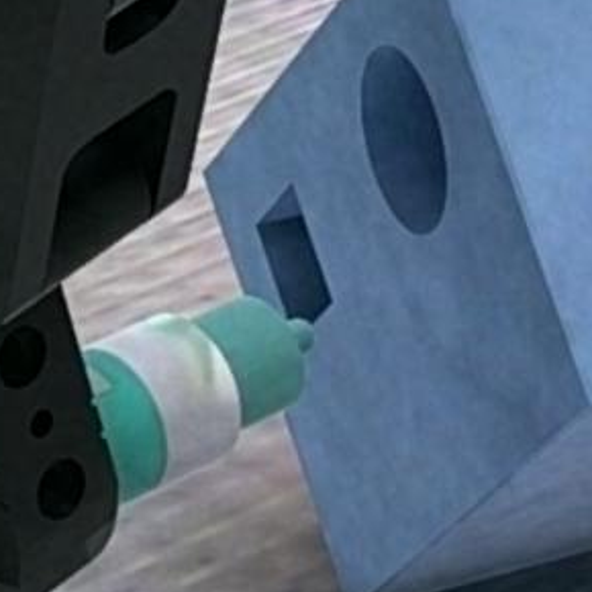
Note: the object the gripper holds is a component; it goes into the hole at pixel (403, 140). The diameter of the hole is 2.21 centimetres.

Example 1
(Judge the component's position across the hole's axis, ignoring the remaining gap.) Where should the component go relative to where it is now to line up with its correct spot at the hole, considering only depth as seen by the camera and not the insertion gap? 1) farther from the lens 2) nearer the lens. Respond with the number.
1
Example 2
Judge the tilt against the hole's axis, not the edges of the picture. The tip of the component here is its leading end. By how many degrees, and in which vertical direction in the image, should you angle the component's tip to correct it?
8° down
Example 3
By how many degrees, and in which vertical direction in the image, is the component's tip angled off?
8° up
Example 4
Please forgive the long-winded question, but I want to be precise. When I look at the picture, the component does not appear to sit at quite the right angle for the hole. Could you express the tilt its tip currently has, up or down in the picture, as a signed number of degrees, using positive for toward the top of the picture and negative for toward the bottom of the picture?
+8°
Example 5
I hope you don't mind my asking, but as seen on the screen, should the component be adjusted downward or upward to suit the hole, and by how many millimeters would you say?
Upward, 18 mm
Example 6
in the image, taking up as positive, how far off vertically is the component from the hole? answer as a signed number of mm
-18 mm
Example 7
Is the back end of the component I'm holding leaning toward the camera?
Yes.
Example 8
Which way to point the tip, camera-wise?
Toward the camera.
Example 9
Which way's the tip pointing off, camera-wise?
Away from the camera.
